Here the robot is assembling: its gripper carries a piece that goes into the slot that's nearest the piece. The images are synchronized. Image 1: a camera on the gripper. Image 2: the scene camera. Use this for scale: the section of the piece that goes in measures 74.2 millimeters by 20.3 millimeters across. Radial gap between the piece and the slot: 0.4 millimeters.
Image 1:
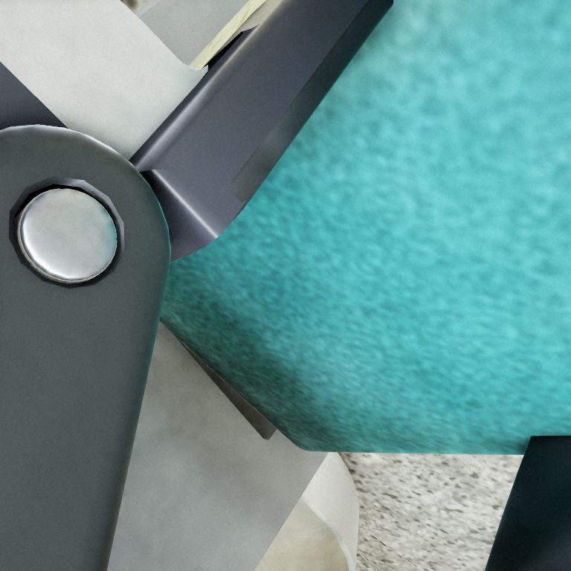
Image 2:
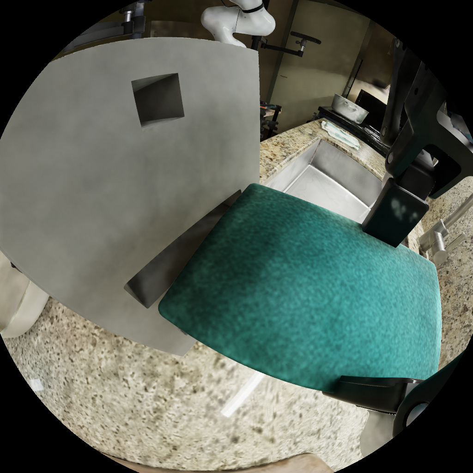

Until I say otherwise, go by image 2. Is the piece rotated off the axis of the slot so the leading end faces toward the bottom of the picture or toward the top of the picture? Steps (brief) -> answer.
Leading end at (214, 240)
50 mm back along its center line: (328, 288)
If it were straight, that would be at (328, 302)
The difference has a component of 14.1 px toward the top of the picture
At about 2.77 px/mm, that's 14.1 / 2.77 = 5.1 mm
Its rear end leans asin(5.1 / 50) = 6° that way, so its leading end points toward the bottom of the picture
=> down

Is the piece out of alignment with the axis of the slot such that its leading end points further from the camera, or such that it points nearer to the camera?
nearer

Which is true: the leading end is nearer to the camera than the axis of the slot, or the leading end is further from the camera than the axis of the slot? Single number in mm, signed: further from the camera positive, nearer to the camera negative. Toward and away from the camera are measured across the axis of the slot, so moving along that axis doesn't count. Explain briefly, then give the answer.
Image 2: leading end at (214, 240), slot at (197, 241)
Image 1: leading end at (208, 313), slot at (202, 305)
Let g be the gap along the axis, d the offset away from image 2's camera, and s the offset downward in image 2
s ≈ -4.0 mm
In image 2 it looks 5.9 mm out along the axis: 0.81 g + 0.59 d + 0.02 s = 5.9
In image 1 it looks 1.6 mm across the axis (down is positive): -0.97 d + 0.25 s = 1.6
Solving: g = 9.3 mm, d = -2.7 mm
=> -2.7

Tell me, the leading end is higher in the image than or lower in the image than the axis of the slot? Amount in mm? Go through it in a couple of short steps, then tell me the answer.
Leading end at (214, 240), slot at (197, 241)
Gap along the axis ≈ 9.4 mm
Pushed straight in, it lands at (198, 231)
Its miss has a component of 9.0 px toward the top of the picture
Scale that way ≈ 2.23 px/mm
Offset = 9.0 / 2.23 = 4.0 mm
=> higher, 4.0 mm
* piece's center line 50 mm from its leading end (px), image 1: (378, 257)
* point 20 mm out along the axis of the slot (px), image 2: (232, 262)
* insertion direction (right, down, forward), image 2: [-0.80, -0.41, 0.43]
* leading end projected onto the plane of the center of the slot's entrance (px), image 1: (184, 312)

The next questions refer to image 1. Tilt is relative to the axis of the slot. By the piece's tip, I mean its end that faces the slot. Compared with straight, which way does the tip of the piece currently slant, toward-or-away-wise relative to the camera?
Away from the camera

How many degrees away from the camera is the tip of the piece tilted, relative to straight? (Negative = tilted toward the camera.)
3°
